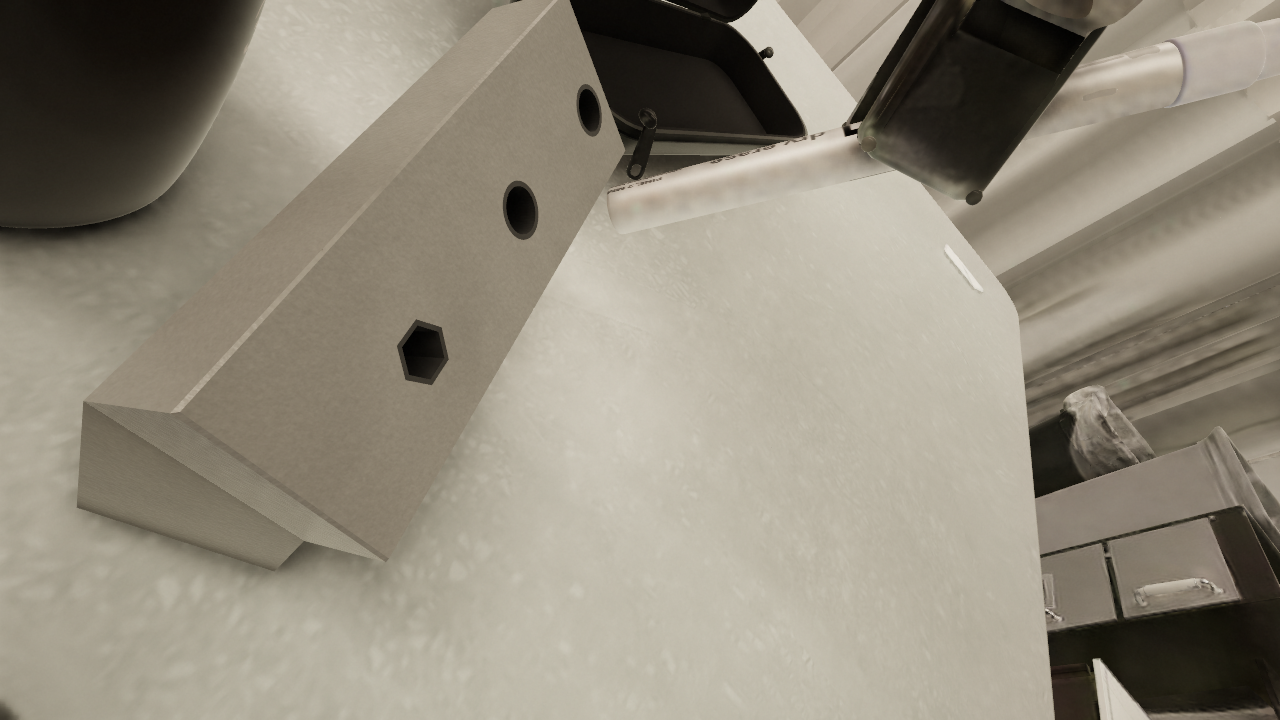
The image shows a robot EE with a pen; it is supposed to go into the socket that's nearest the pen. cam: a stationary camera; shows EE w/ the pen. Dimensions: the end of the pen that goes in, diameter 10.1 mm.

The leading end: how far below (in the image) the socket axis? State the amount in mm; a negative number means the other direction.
1.8
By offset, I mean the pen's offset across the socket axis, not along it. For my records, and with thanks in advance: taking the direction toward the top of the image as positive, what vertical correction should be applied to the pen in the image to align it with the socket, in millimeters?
+1.8 mm
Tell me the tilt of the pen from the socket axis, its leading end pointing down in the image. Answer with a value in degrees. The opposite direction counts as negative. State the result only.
8.8
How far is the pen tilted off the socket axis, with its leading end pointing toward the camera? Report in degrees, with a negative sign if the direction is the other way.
11.6
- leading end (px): (614, 211)
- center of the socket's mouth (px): (521, 210)
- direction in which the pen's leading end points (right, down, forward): [-0.94, 0.16, 0.29]
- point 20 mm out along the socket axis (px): (596, 204)
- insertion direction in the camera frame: [-0.90, -0.04, 0.44]
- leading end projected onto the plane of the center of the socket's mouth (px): (522, 218)
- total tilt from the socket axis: 14.5°
